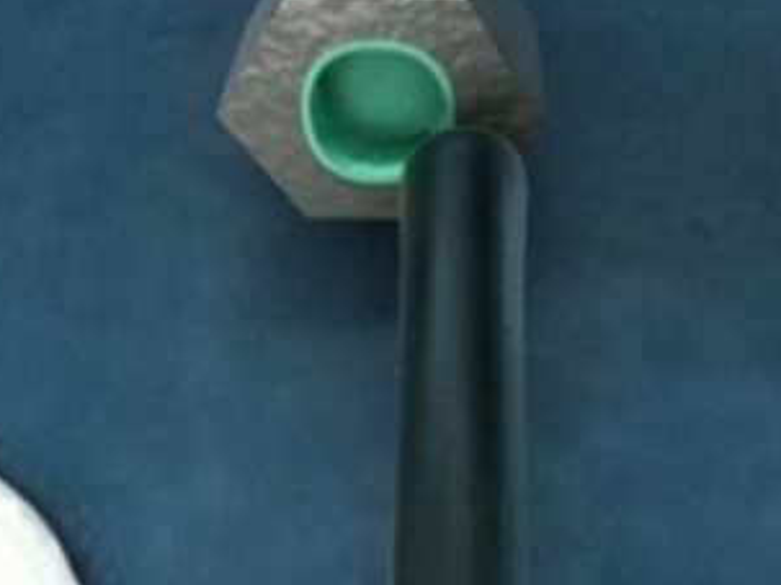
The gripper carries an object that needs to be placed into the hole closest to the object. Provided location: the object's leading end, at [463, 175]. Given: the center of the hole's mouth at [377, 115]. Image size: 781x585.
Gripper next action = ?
Shift the object 14.5 mm to the left and 8.0 mm toward the viewer. Then slide it straight in.
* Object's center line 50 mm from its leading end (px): [460, 425]
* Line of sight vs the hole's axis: 36°
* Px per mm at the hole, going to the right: 6.3
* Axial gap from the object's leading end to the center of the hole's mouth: 4.3 mm
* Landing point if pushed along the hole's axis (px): [464, 159]
